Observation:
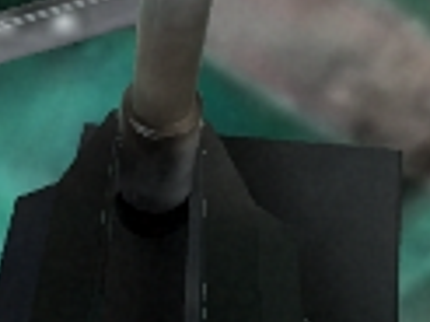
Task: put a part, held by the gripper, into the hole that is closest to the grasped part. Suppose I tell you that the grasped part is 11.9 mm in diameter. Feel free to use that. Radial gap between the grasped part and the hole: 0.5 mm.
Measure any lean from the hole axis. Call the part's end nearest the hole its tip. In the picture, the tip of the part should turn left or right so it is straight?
right

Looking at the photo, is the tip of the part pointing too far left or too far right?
It's pointing too far left.

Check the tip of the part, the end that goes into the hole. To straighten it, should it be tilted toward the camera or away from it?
Toward the camera

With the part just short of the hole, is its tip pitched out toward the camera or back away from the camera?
Back away from the camera

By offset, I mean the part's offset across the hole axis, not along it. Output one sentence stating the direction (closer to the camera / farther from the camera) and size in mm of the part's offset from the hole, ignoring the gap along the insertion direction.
The part is 2.2 mm farther from the camera.

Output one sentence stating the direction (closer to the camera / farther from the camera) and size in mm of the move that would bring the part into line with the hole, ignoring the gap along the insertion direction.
Move it 2.2 mm closer to the camera.

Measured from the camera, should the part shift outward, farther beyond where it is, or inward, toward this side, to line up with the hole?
Inward
